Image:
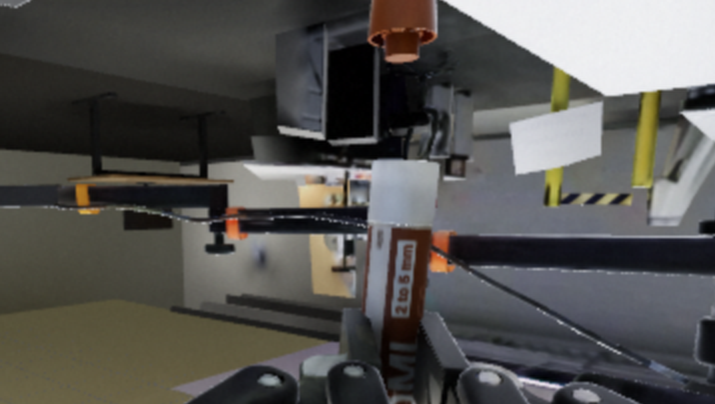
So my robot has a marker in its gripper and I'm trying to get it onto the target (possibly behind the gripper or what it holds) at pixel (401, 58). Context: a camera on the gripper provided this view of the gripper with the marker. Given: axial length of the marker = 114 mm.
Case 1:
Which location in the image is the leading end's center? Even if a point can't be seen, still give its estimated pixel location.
[405, 161]

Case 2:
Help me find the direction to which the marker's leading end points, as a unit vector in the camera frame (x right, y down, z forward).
[0.05, -0.98, -0.19]

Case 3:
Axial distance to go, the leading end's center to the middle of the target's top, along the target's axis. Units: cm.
2.85 cm

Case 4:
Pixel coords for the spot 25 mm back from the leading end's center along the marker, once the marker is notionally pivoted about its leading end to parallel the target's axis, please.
[403, 254]

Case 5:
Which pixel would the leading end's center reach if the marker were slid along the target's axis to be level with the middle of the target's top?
[409, 50]

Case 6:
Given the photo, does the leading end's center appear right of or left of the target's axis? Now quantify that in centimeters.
right, 0.19 cm

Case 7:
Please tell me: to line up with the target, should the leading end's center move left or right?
left

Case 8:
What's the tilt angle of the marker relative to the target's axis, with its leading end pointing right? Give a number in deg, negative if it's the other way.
4

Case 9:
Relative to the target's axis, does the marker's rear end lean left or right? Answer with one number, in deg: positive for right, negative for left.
-4

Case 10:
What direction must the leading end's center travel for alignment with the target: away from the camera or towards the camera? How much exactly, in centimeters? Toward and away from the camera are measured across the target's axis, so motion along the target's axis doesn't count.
away, 0.75 cm
